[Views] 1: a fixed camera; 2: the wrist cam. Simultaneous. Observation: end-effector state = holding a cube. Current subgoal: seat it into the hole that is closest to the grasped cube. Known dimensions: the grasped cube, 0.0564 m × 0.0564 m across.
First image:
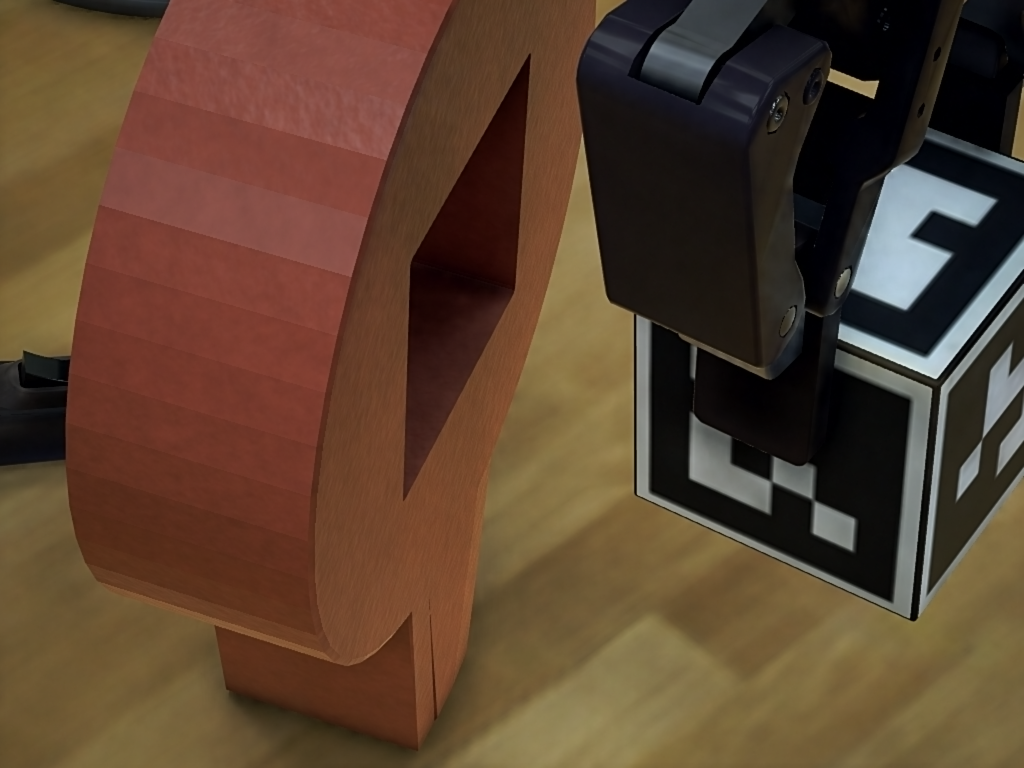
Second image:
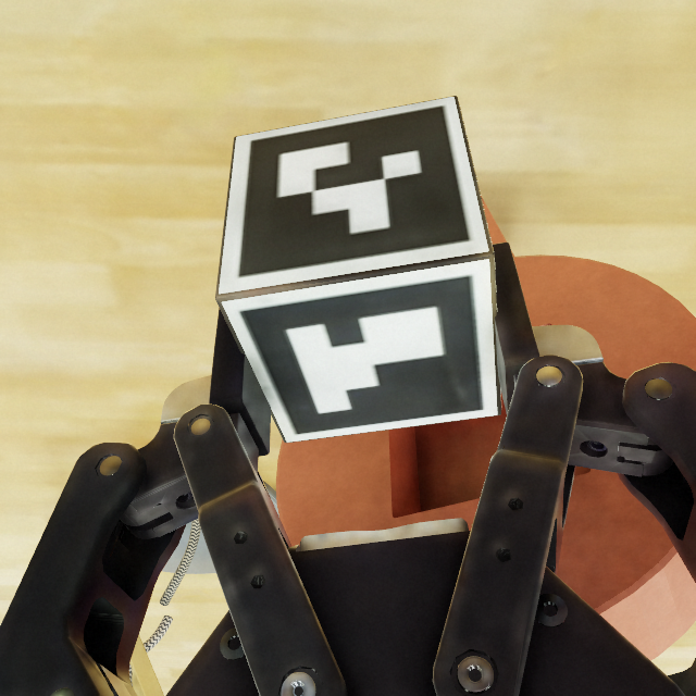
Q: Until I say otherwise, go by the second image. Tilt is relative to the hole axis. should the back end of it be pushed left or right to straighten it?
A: left
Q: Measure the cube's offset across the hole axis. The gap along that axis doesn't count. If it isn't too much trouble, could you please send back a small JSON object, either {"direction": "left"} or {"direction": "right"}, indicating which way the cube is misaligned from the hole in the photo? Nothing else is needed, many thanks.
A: {"direction": "left"}
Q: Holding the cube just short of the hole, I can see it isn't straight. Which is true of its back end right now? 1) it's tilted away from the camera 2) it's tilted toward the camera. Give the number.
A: 2
